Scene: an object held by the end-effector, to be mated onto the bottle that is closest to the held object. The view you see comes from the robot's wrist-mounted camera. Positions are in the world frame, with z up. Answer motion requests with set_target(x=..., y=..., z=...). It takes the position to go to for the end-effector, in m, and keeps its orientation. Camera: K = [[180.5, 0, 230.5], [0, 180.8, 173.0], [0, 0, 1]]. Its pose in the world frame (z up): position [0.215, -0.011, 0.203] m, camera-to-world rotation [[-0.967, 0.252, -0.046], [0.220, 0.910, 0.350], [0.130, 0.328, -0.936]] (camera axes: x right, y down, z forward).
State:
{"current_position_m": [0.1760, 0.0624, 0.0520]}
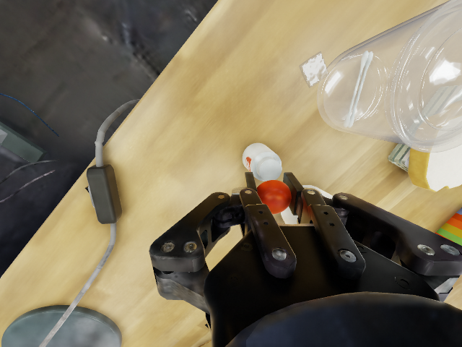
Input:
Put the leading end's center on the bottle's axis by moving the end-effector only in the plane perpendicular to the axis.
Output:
set_target(x=0.1672, y=0.0505, z=0.0520)

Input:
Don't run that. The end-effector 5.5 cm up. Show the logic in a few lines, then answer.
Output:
Now at [0.1760, 0.0624, 0.0520]
Move by [0.0000, 0.0000, 0.0550]
x: 0.1760 + 0.0000 = 0.1760
y: 0.0624 + 0.0000 = 0.0624
z: 0.0520 + 0.0550 = 0.1070
So: set_target(x=0.1760, y=0.0624, z=0.1070)
